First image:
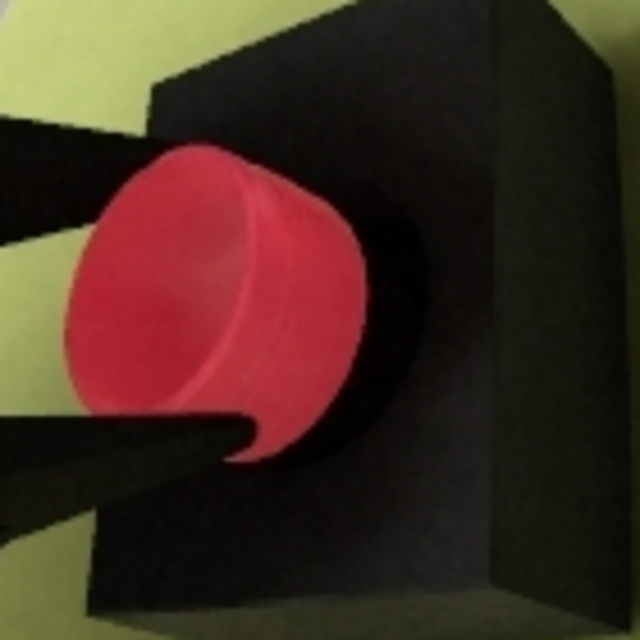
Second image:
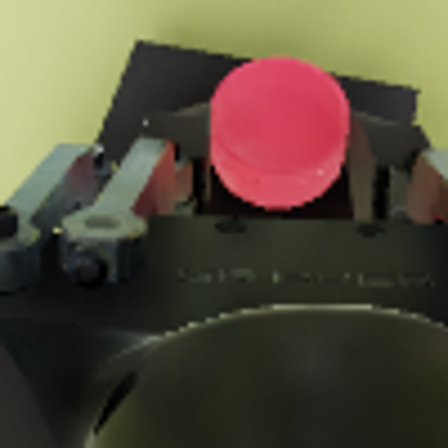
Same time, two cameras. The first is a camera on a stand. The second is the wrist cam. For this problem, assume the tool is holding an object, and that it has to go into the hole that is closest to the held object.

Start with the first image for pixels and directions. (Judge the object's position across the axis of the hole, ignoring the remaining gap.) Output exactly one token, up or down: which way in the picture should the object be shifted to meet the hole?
up
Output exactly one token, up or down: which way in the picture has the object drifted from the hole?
down
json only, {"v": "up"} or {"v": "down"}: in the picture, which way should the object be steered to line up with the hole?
{"v": "up"}
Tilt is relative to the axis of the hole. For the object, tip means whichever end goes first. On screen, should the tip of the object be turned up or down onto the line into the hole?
down
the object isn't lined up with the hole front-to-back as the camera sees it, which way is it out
back, away from the camera
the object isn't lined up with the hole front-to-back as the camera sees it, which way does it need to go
forward, toward the camera
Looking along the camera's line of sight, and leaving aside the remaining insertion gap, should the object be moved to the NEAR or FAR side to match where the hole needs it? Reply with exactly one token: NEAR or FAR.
NEAR
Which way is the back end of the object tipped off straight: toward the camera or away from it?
The back end is tipped away from the camera.
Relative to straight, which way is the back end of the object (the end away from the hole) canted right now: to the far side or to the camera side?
Far side
